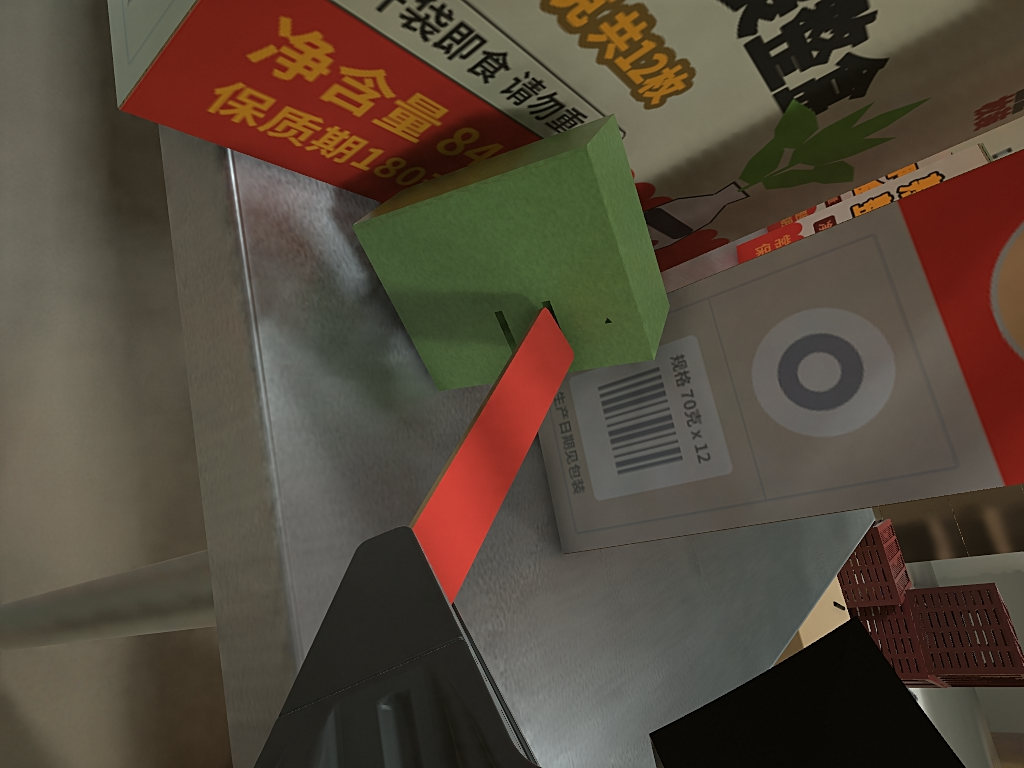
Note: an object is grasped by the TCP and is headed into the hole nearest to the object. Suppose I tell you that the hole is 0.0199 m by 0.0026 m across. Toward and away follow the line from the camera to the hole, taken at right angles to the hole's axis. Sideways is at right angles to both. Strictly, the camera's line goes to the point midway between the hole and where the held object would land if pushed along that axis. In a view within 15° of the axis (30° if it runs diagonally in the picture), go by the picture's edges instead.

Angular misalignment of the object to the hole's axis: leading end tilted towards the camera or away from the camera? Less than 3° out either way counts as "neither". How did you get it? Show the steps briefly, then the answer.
Leading end at (558, 330)
50 mm back along its center line: (486, 462)
If it were straight, that would be at (497, 443)
The difference has a component of 24.2 px away from the camera
At about 2.9 px/mm, that's 24.2 / 2.9 = 8.3 mm
Its tail end leans asin(8.3 / 50) = 10° that way, so its leading end points towards the camera
So: Towards
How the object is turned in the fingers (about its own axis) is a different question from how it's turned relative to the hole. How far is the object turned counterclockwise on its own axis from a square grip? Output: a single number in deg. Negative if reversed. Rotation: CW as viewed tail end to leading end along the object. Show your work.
Across its leading end, its midline runs from (543, 305) to (572, 354)
Square in the fingers, that would run from (552, 304) to (563, 355)
So it's rolled about 19° counterclockwise
So: 19
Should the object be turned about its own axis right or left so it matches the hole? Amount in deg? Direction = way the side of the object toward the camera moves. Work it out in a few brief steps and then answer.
Across its leading end, its midline runs from (543, 305) to (572, 354)
Matched to the hole, that would run from (546, 305) to (570, 355)
So it's rolled about 6° left
So: Right, 6°
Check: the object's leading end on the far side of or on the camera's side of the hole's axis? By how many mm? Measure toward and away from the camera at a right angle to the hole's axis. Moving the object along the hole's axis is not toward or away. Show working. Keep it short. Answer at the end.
Leading end at (558, 330), hole at (556, 330)
Gap along the axis ≈ 4.1 mm
Pushed straight in, it lands at (562, 323)
Its miss has a component of 8.4 px towards the camera
Scale that way ≈ 2.81 px/mm
Offset = 8.4 / 2.81 = 3.0 mm
So: Camera's side, 3.0 mm
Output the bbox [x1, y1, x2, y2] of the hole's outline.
[541, 300, 571, 358]
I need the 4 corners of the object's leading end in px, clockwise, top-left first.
(541, 306), (545, 305), (575, 354), (570, 355)
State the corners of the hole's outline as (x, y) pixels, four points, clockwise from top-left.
(541, 302), (549, 300), (571, 357), (563, 358)
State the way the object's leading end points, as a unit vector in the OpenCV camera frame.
[0.39, -0.68, 0.63]
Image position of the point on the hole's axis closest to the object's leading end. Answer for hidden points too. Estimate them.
(553, 337)
